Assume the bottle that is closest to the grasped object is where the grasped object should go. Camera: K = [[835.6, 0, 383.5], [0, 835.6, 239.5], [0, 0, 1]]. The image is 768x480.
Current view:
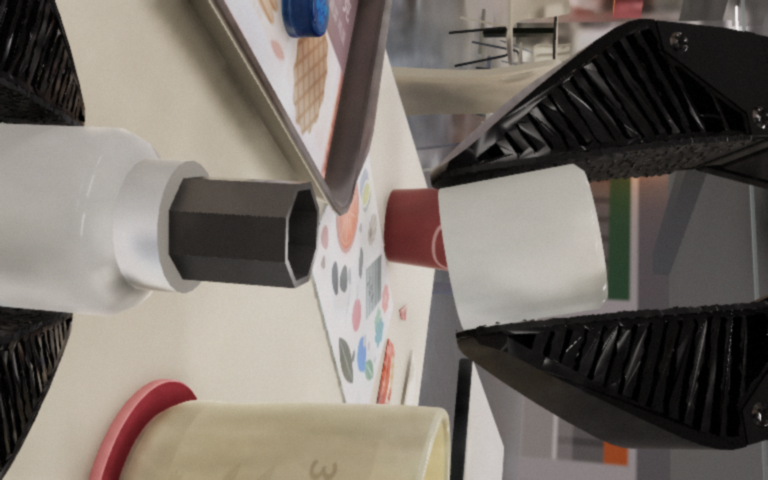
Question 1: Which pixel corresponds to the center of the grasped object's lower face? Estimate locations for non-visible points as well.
x=452, y=259

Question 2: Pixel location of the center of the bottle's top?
x=303, y=234

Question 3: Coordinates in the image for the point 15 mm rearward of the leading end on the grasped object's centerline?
x=532, y=245

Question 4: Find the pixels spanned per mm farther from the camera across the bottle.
1.6

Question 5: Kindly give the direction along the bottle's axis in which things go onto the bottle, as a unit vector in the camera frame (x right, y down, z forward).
[-0.97, -0.06, 0.22]

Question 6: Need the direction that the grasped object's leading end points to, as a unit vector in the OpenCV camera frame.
[-0.97, 0.18, 0.15]

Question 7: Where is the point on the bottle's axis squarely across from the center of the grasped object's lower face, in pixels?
x=453, y=244

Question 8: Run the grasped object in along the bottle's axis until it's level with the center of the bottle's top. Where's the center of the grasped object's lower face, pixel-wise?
x=301, y=249

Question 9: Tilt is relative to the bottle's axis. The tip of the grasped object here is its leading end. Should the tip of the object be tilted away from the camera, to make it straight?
Yes

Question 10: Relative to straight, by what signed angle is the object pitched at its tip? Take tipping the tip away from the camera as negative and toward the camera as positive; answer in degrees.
+4°

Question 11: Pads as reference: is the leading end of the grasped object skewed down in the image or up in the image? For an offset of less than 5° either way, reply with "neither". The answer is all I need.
neither
